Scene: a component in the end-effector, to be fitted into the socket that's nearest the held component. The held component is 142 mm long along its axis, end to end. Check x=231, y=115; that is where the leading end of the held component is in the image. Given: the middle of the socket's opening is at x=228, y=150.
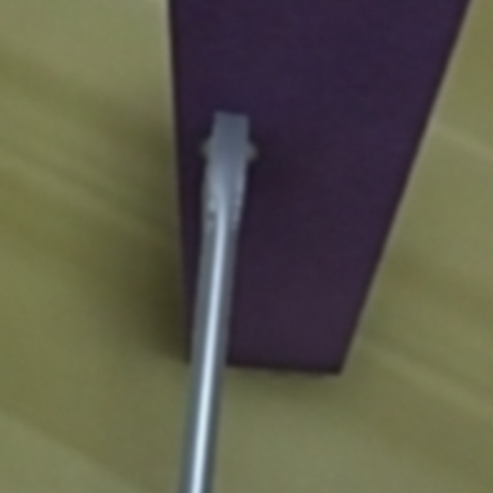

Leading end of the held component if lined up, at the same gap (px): x=227, y=155
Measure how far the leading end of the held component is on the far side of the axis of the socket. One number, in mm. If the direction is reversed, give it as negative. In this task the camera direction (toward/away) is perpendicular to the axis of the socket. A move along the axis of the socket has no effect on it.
-7
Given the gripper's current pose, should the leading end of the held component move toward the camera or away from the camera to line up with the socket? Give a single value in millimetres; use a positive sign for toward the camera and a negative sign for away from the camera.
-7
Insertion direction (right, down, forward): [0.09, -0.95, 0.30]
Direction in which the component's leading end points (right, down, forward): [0.10, -0.98, 0.16]
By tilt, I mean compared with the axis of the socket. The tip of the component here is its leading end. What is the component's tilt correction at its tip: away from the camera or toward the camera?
The tip needs 8° away from the camera.
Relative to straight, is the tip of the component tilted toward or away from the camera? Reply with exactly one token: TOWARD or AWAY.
TOWARD
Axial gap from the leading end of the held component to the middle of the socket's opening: 1 mm
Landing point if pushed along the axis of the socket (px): x=232, y=110
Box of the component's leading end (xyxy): [214, 110, 249, 120]
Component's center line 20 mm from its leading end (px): x=214, y=297
